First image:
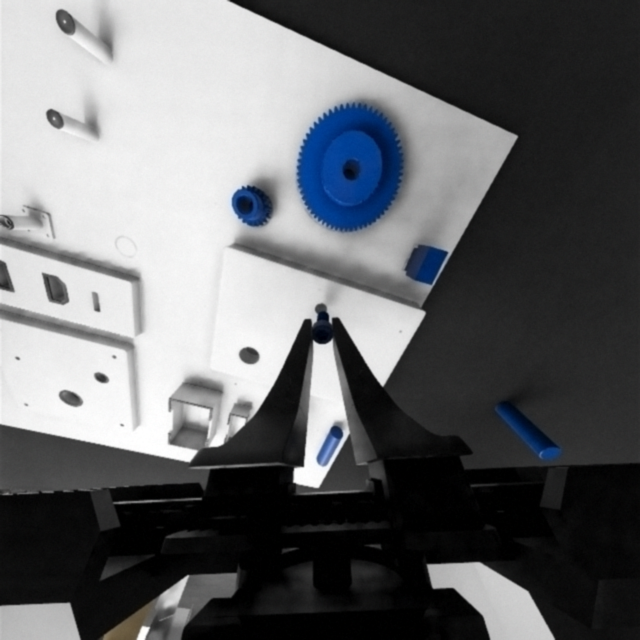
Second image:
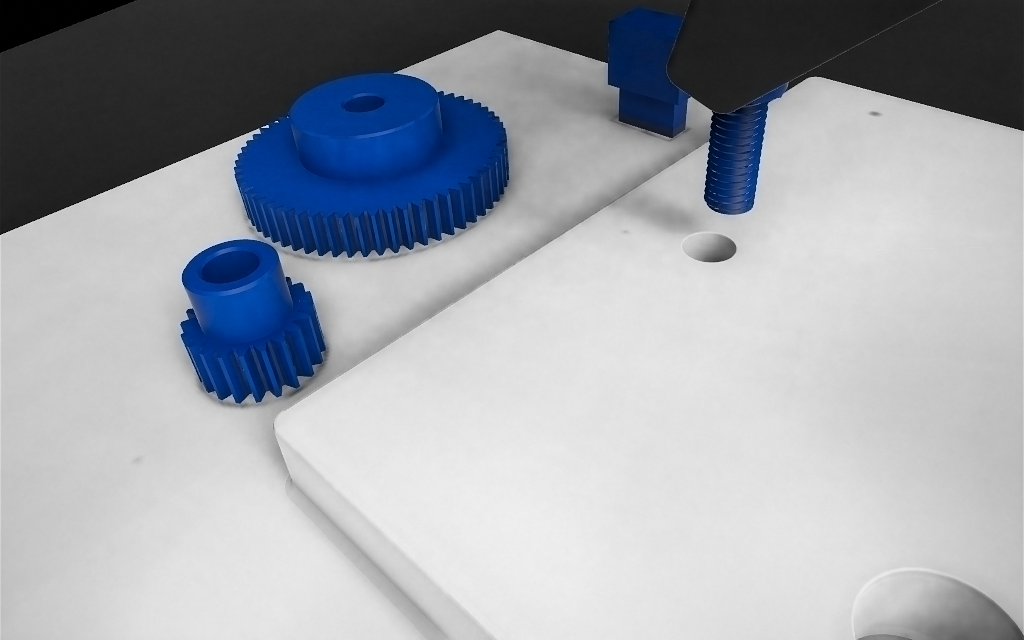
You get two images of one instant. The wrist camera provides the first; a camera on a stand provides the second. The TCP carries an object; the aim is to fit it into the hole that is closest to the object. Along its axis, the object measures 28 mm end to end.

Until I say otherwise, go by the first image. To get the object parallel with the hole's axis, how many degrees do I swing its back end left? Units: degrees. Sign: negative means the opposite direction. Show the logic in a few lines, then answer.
Leading end at (323, 316)
20 mm back along its center line: (322, 328)
If it were straight, that would be at (323, 328)
The difference has a component of 0.7 px left
At about 1.62 px/mm, that's 0.7 / 1.62 = 0.4 mm
Its back end leans asin(0.4 / 20) = 1° that way, so its leading end points right
So: -1
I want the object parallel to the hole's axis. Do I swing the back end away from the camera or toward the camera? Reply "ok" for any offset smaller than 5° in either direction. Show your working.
Leading end at (323, 316)
20 mm back along its center line: (322, 328)
If it were straight, that would be at (323, 328)
The difference has a component of 0.2 px toward the camera
At about 1.45 px/mm, that's 0.2 / 1.45 = 0.1 mm
Its back end leans asin(0.1 / 20) = 0° that way
So: ok
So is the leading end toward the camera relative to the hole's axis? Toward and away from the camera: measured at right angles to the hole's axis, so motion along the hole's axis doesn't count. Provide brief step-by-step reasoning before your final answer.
The first image: leading end at (323, 316), hole at (321, 309)
The second image: leading end at (728, 201), hole at (709, 246)
Let g be the gap along the axis, d the offset away from the first image's camera, and s the offset to the right in the first image
s ≈ 1.6 mm
In the first image it looks 4.9 mm out along the axis: 0.36 g + 0.93 d - 0.01 s = 4.9
In the second image it looks 7.7 mm out along the axis: 0.83 g - 0.13 d + 0.55 s = 7.7
Solving: g = 8.5 mm, d = 2.0 mm
So: no
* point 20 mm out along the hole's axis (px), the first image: (320, 320)
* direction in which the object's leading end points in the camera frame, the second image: [0.08, 0.75, 0.65]
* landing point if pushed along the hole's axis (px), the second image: (722, 243)
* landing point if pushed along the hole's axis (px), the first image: (323, 311)
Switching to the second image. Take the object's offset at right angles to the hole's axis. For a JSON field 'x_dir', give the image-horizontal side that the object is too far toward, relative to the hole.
right
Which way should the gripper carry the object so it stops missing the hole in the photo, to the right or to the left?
It should carry it to the left.
